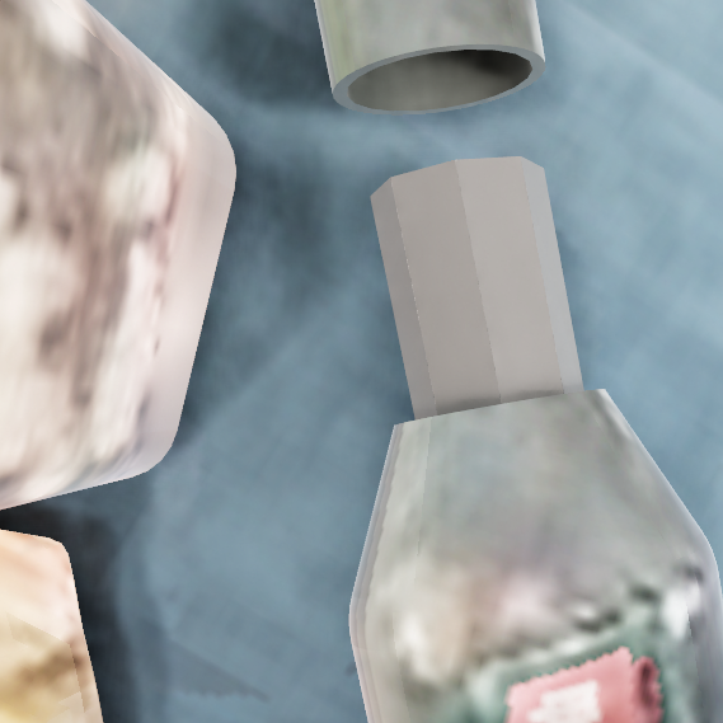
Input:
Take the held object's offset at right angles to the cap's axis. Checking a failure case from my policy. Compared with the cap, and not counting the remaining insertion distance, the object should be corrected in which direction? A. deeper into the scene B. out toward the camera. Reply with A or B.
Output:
A
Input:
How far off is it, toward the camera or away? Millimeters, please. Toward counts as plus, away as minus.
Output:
+1.6 mm
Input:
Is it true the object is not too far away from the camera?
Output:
Yes
